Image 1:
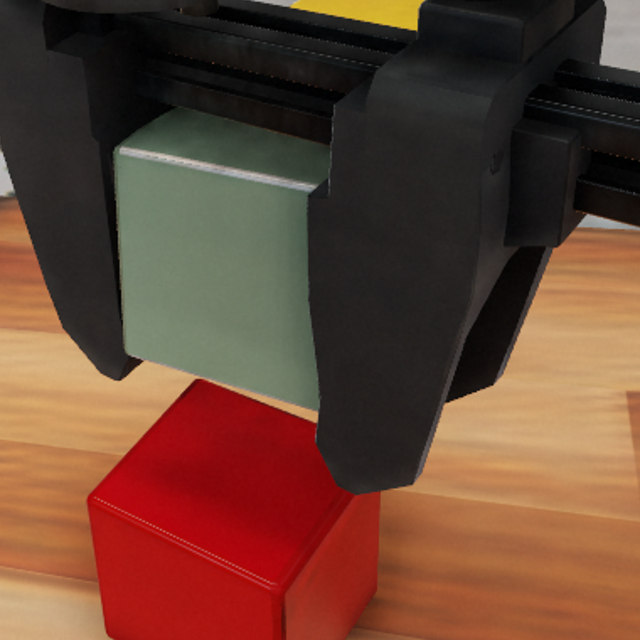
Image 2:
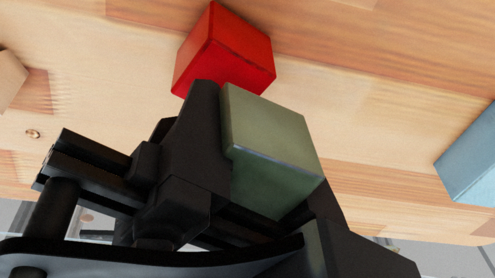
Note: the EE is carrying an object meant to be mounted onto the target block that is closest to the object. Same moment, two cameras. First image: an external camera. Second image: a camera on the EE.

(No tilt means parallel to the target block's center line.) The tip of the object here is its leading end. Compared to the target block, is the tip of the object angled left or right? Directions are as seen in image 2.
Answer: Left.

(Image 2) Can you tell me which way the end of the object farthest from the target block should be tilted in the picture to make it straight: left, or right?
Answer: Left

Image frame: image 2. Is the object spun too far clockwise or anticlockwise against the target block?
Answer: anticlockwise

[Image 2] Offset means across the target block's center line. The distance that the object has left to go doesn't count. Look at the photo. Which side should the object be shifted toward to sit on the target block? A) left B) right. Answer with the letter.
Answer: A

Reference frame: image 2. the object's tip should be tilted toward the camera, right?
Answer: yes

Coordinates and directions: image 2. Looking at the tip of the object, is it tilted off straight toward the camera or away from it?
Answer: Away

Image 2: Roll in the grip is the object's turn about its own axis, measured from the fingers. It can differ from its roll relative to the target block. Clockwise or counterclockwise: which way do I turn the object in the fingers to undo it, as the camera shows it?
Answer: clockwise
